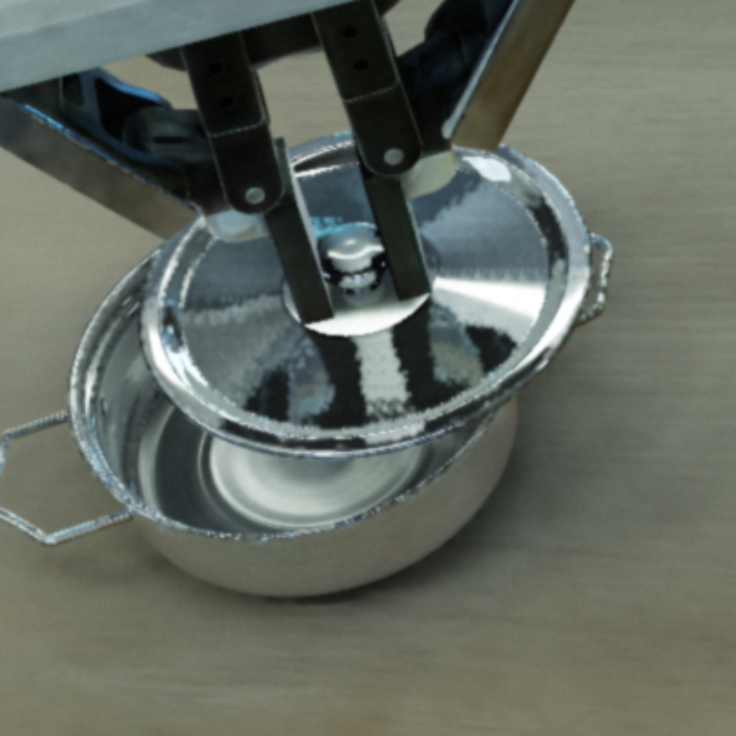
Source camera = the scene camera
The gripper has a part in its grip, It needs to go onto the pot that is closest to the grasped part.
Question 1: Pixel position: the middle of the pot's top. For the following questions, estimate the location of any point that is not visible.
[290, 356]

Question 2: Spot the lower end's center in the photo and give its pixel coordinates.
[363, 290]

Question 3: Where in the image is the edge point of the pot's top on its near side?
[341, 526]

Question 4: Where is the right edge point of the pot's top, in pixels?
[515, 286]

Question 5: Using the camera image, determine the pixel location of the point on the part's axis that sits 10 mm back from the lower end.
[354, 258]

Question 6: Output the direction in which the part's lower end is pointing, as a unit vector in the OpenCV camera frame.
[0.25, 0.68, 0.68]

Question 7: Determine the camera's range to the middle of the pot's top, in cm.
68.3 cm

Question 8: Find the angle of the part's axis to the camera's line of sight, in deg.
45.8 deg

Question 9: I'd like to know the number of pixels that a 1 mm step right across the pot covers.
4.7

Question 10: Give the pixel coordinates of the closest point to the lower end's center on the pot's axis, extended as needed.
[288, 350]

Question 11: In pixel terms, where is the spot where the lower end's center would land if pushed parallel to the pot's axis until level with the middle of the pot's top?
[364, 296]

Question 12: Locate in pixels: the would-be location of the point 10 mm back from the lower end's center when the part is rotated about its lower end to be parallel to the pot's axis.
[353, 259]

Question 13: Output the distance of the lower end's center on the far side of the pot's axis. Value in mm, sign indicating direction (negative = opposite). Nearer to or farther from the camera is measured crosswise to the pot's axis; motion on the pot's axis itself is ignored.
10.5

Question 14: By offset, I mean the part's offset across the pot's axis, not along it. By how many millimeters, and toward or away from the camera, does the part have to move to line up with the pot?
10.5 mm toward the camera.

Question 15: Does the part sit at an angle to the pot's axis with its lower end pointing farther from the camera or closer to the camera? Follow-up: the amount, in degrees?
Closer, 1.2 deg

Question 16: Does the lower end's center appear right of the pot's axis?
Yes

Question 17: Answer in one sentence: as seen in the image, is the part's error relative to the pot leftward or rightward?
Its error is rightward.

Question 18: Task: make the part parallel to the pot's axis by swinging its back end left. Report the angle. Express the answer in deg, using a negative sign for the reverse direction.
1.1

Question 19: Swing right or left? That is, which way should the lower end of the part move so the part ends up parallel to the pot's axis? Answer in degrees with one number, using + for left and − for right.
-1.1
